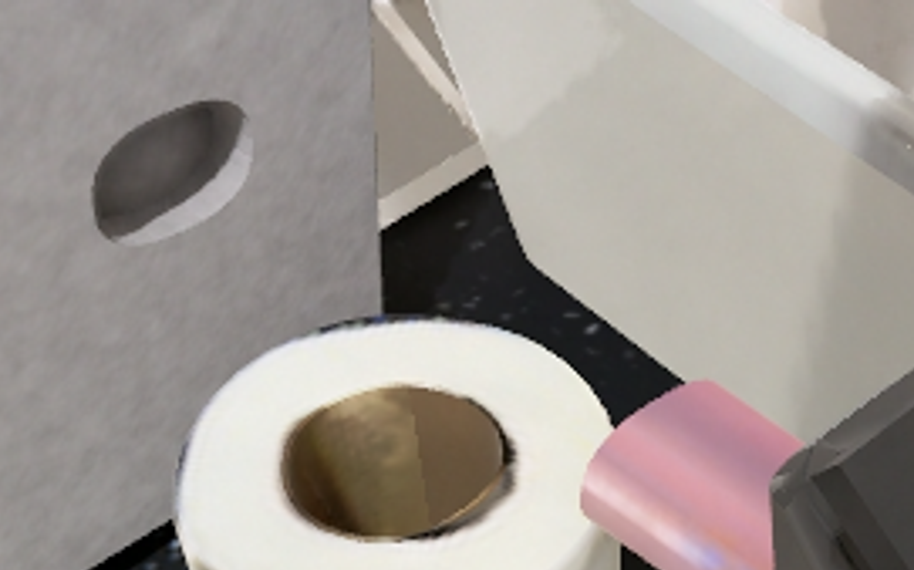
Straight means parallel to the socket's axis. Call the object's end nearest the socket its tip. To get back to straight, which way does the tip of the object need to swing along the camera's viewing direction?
Toward the camera
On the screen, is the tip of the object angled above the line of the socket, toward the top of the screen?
Yes
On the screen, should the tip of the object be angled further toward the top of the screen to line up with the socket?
No
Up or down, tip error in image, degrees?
Up 3°
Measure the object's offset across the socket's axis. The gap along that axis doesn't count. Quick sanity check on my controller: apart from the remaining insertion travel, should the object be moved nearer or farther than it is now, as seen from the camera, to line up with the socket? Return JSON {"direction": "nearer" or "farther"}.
{"direction": "farther"}
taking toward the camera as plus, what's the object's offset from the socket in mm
+2.9 mm
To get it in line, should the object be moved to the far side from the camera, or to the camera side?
To the far side from the camera, 2.9 mm.
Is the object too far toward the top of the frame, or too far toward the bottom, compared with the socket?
Too far toward the top
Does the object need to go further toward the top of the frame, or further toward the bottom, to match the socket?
Further toward the bottom
